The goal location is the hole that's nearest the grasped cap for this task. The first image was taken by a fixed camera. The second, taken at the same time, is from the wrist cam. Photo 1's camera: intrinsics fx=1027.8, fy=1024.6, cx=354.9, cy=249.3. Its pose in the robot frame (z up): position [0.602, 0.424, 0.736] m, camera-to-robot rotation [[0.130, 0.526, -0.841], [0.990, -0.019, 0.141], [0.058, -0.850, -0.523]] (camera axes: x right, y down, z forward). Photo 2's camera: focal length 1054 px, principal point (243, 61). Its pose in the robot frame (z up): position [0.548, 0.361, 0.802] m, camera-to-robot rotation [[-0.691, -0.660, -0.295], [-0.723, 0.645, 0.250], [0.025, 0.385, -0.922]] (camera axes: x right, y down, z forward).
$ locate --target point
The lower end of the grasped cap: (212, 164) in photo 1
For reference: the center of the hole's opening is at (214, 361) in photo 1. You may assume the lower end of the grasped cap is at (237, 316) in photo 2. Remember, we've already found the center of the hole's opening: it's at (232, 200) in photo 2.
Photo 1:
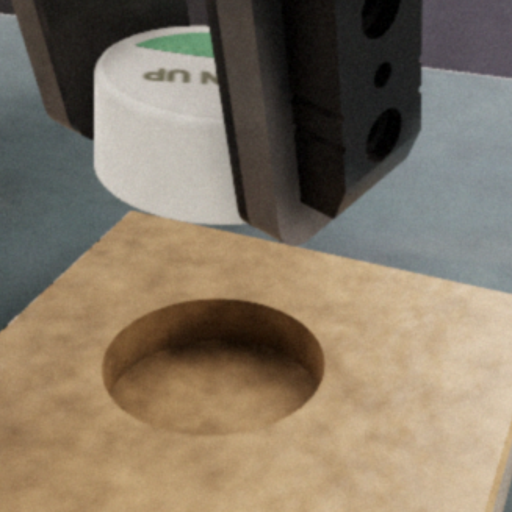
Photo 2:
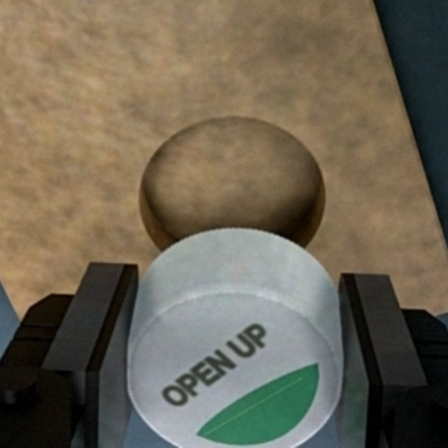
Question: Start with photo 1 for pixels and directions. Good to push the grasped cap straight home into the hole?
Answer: No. Swing the grasped cap's rear end 3 degrees left, pivoting on its leading end. Then guide it straight in.

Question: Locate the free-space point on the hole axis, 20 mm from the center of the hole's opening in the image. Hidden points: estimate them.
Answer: (212, 248)

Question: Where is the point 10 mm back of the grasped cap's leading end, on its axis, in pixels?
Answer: (216, 96)

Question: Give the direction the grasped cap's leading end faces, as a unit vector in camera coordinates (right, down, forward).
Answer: [-0.12, 0.83, 0.54]

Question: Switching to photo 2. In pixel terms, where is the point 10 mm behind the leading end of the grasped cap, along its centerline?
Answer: (234, 360)

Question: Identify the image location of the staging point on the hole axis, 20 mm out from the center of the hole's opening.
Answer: (234, 264)

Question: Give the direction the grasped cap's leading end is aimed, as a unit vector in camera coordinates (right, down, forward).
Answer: [0.04, -0.40, 0.92]

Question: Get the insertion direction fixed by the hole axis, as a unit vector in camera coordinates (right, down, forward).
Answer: [-0.03, -0.39, 0.92]

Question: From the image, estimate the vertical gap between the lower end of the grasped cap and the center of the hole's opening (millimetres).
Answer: 32.9

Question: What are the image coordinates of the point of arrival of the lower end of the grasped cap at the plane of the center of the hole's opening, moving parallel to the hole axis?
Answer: (233, 203)

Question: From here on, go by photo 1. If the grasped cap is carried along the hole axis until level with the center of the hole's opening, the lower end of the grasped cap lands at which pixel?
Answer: (216, 358)

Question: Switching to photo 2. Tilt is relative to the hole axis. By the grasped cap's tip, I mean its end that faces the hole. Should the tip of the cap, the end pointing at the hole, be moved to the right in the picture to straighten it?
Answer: No

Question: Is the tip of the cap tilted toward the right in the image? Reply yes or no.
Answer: yes
